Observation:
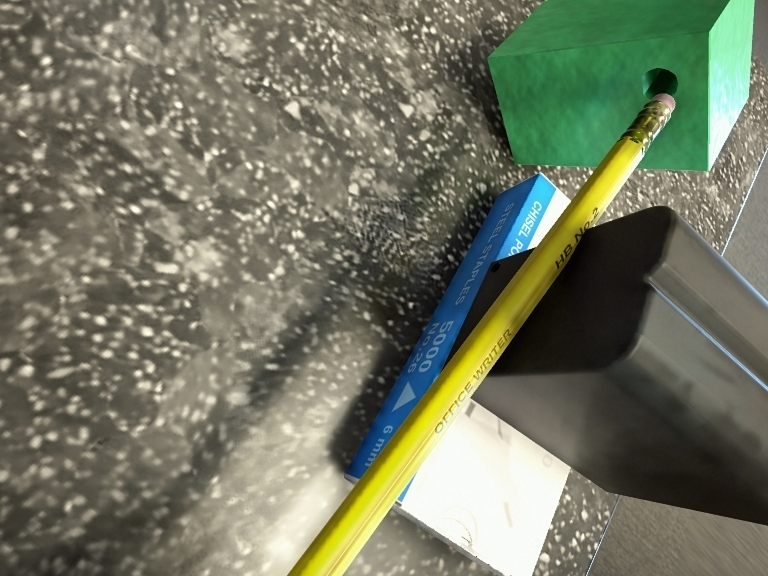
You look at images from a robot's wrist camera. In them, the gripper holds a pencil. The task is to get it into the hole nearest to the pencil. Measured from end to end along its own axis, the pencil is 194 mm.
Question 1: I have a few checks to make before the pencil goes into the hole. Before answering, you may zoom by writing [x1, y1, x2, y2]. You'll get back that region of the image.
[580, 30, 740, 190]
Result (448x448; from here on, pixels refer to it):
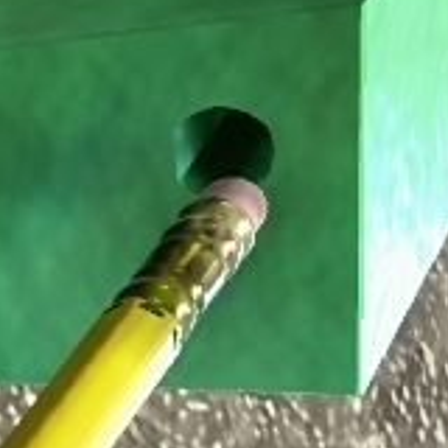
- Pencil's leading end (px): (235, 202)
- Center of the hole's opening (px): (219, 154)
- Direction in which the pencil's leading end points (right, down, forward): [0.62, -0.71, 0.33]
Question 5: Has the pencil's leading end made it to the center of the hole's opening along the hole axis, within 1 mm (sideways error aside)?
No
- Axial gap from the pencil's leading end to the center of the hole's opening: 5.2 mm
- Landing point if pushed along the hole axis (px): (254, 174)
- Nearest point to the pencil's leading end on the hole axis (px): (200, 181)
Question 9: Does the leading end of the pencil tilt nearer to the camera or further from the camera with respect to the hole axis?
Nearer
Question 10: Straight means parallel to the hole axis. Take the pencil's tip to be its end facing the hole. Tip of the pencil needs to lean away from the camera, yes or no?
Yes
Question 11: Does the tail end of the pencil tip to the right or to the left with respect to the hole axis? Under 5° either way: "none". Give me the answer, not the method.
none
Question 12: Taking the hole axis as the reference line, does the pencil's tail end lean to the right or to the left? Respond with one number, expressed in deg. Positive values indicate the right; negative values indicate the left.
-2
